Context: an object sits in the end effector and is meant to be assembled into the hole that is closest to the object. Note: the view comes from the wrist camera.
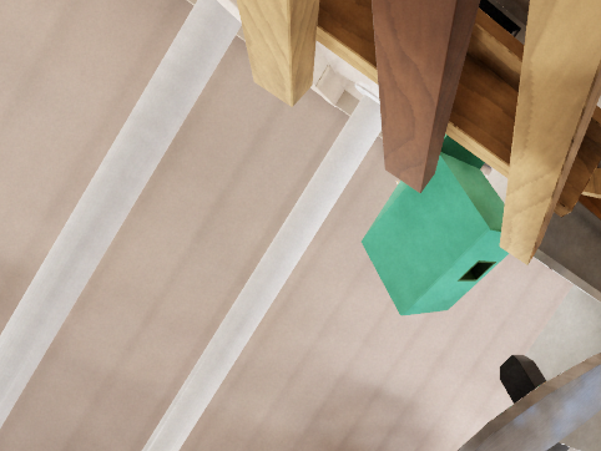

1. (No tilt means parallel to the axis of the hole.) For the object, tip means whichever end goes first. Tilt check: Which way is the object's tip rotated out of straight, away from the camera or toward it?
The tip is rotated 13.0° away from the camera.
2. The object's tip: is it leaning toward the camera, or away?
away
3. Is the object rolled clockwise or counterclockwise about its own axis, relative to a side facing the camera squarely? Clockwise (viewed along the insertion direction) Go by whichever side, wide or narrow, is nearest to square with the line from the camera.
Counterclockwise
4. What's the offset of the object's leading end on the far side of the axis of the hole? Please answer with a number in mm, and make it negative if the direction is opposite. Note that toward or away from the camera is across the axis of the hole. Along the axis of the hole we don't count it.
0.1
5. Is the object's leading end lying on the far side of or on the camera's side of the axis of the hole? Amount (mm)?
Far side, 0.1 mm
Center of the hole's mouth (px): [477, 271]
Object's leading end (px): [511, 360]
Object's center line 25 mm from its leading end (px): [550, 424]
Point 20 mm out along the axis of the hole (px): [504, 314]
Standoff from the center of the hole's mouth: 35.4 mm
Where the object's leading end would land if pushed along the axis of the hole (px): [462, 280]
